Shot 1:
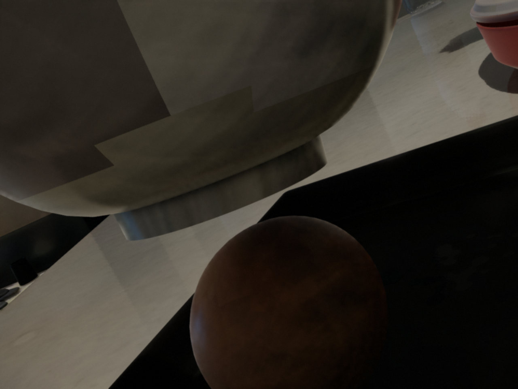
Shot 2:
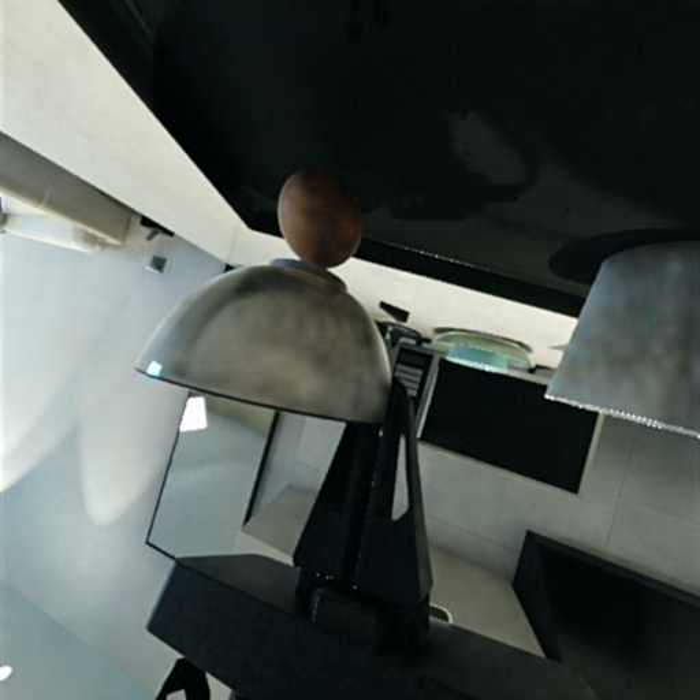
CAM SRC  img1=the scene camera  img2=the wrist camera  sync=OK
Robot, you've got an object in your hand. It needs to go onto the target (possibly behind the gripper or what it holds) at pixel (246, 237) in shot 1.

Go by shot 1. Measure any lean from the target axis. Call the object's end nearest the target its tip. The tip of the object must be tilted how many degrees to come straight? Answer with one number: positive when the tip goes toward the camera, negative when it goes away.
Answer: -5°

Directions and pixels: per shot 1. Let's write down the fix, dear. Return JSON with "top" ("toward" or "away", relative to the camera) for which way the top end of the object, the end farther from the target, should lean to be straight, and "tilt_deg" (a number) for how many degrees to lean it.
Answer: {"top": "toward", "tilt_deg": 5}

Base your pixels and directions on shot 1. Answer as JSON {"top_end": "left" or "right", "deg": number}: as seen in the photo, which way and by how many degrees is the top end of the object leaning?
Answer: {"top_end": "right", "deg": 7}

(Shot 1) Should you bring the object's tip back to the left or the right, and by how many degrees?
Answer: The right, 7°
